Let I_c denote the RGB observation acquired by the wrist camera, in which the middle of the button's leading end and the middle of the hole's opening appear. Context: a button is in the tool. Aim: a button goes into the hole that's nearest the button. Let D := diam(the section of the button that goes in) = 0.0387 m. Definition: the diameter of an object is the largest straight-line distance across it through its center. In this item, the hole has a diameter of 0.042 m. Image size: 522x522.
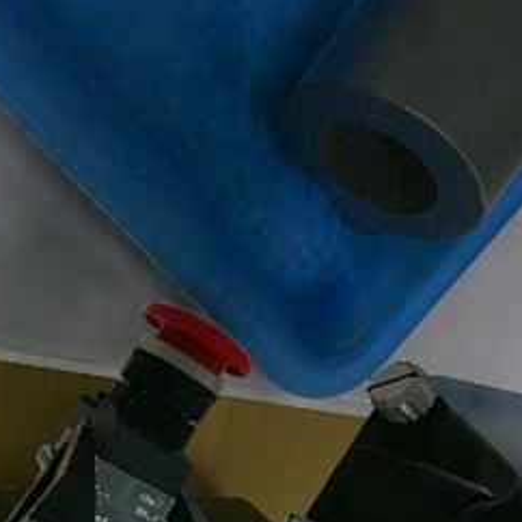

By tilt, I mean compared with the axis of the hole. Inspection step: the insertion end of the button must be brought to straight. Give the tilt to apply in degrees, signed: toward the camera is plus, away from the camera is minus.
5°
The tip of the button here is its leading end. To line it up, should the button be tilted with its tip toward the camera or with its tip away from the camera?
Tilt it 5° with its tip toward the camera.
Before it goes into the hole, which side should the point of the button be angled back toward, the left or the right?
It should be angled back toward the right.
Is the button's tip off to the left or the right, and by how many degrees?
The left, 4°
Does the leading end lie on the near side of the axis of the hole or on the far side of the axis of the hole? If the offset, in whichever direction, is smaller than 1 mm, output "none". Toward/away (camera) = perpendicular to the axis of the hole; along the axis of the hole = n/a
near side
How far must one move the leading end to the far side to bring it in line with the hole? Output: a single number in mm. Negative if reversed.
5
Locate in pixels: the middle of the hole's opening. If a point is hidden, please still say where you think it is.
[373, 171]
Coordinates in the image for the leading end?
[207, 324]
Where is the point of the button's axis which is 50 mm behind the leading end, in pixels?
[122, 459]
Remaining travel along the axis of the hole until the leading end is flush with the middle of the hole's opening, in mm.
68 mm
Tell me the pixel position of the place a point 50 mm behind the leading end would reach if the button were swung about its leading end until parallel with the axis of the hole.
[115, 452]
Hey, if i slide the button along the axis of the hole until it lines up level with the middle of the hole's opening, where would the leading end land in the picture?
[340, 138]
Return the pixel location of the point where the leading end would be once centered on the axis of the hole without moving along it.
[242, 351]
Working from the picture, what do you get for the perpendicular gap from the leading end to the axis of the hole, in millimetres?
15 mm
